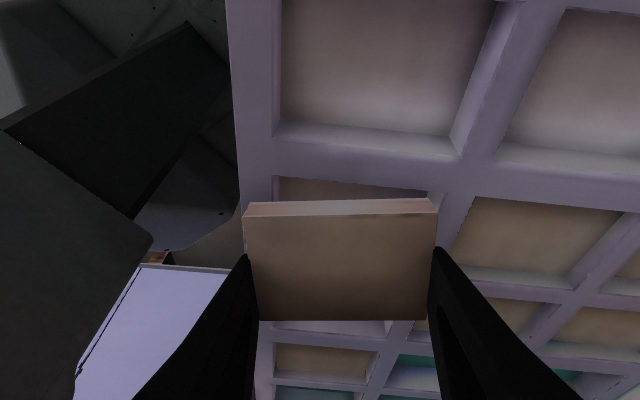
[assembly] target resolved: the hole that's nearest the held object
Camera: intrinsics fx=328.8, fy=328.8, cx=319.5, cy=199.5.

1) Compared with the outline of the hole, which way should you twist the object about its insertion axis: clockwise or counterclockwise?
Twist it clockwise.
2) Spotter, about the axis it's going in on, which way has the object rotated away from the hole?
Counterclockwise
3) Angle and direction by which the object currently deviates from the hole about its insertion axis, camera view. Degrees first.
9° counterclockwise
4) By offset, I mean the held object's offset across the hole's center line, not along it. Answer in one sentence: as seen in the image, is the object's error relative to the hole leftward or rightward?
Its error is leftward.
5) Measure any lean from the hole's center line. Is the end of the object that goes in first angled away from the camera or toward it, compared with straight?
away
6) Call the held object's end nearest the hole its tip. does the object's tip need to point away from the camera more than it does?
no
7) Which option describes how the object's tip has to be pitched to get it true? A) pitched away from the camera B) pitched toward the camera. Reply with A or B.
B
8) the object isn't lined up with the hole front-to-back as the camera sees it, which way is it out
forward, toward the camera
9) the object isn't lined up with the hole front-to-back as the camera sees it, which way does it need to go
back, away from the camera
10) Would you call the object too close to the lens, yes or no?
Yes
